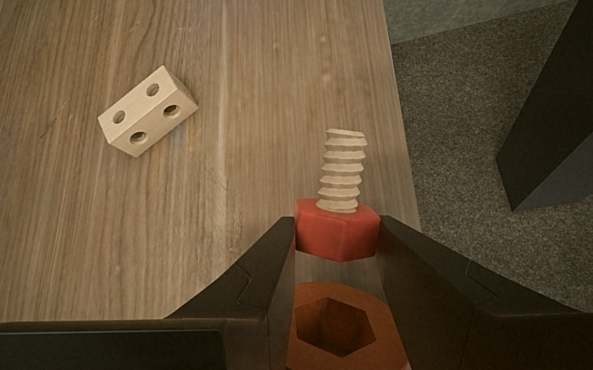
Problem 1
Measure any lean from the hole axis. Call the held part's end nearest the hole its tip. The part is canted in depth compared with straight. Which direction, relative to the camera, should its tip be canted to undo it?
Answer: Away from the camera

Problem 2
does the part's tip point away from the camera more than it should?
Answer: no

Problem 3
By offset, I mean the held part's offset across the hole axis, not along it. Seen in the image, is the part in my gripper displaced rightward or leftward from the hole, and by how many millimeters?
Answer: Leftward, 4.9 mm

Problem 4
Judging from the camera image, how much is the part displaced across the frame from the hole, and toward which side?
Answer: 4.9 mm toward the left

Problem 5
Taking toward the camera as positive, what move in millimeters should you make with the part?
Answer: -13.2 mm

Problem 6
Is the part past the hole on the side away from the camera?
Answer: No
